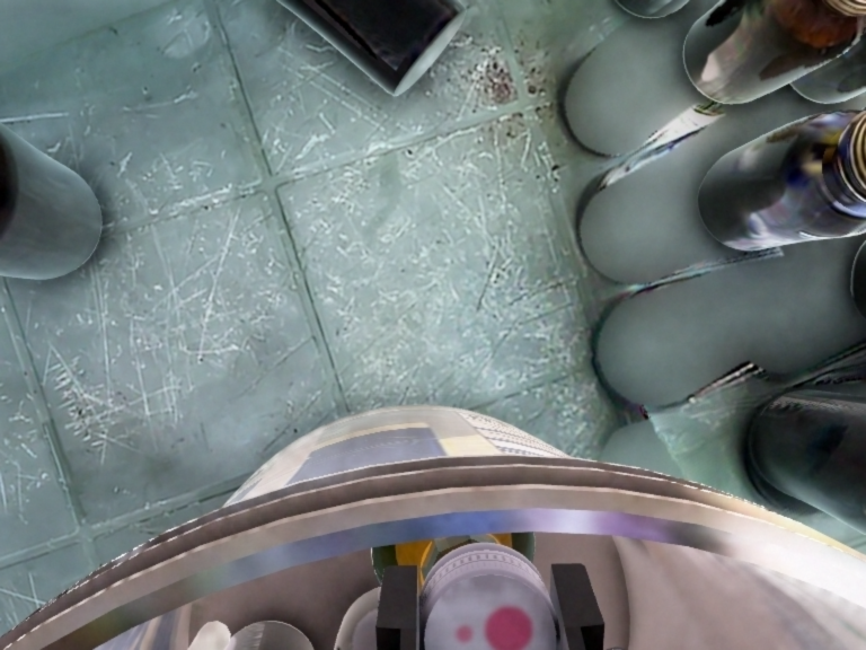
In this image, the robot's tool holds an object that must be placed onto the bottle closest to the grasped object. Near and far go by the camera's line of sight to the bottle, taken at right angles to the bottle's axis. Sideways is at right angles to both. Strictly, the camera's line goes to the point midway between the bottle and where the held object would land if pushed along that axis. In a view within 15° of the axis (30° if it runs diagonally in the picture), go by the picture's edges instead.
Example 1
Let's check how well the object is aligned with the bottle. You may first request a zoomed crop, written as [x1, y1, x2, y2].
[340, 420, 570, 650]
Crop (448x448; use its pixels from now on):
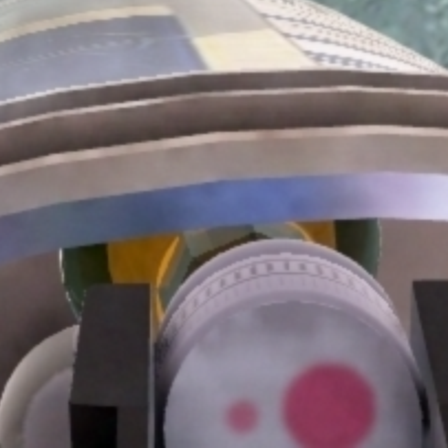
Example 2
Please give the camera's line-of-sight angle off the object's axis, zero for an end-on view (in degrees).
20°
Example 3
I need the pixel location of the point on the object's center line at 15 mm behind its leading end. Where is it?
(290, 416)
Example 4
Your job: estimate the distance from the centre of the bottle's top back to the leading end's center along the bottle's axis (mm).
30.3 mm
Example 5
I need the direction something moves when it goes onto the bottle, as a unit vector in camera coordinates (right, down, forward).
[-0.10, 0.01, 1.00]
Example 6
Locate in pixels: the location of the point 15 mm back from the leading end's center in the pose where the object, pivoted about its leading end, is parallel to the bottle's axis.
(303, 413)
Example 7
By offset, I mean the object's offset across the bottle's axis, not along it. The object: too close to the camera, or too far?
Too close
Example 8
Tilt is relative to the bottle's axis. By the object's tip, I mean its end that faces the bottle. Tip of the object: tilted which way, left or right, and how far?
5° to the right
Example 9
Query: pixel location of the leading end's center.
(280, 364)
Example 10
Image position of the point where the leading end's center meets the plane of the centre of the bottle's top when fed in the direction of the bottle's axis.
(244, 287)
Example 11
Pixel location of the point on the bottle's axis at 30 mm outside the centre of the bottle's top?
(291, 402)
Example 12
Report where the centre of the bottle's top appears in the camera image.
(254, 320)
